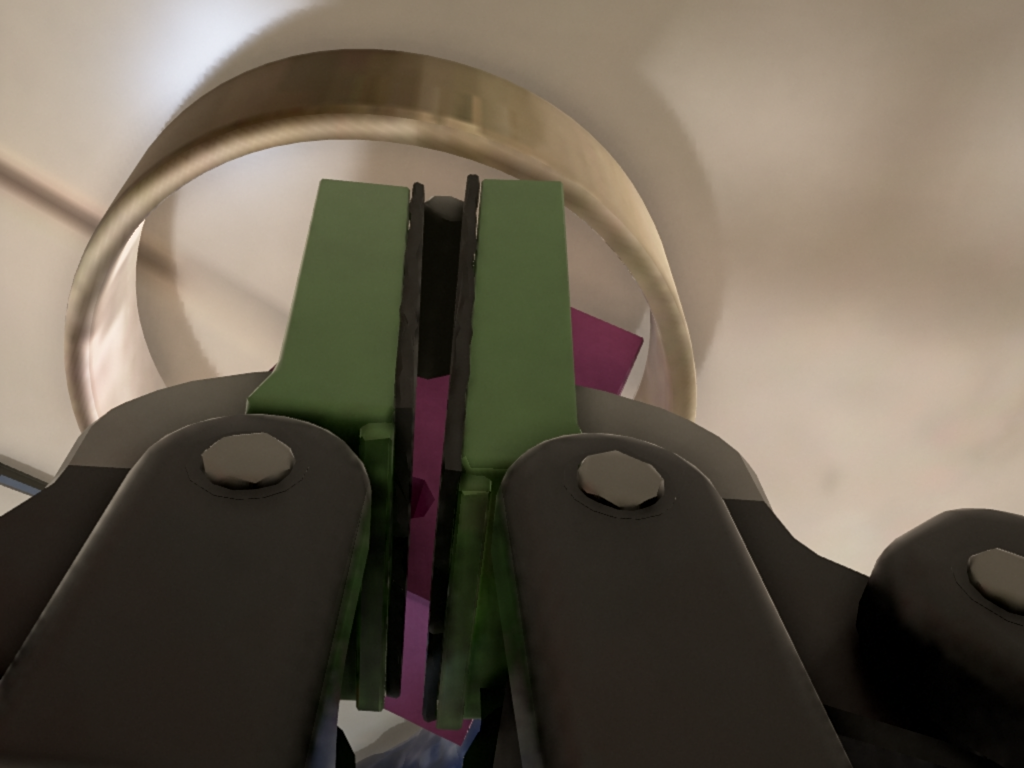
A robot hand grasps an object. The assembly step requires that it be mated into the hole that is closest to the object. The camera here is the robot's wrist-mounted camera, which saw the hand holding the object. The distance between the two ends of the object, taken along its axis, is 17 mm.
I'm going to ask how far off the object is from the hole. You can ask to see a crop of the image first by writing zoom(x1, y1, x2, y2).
zoom(170, 180, 620, 630)
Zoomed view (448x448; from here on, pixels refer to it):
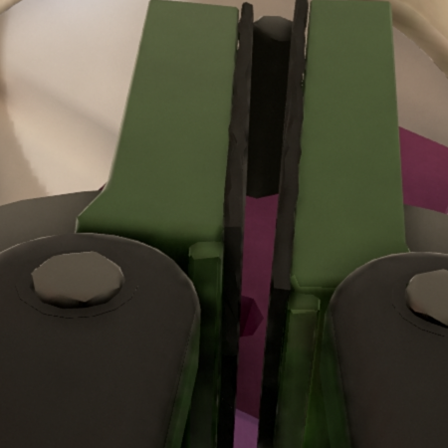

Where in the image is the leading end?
(256, 182)

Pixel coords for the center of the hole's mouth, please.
(227, 312)

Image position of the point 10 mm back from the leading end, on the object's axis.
(269, 92)

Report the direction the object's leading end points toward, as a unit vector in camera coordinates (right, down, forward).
[-0.17, 0.80, 0.58]

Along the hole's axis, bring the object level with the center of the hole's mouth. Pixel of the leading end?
(227, 285)

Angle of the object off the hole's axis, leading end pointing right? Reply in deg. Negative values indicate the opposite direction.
6

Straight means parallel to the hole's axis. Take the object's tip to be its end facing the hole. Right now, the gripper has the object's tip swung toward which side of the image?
Right

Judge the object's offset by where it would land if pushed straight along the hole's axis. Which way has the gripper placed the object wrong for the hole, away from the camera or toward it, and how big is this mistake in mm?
Away from the camera, 3.9 mm.

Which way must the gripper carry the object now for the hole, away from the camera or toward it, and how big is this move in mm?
Toward the camera, 3.9 mm.
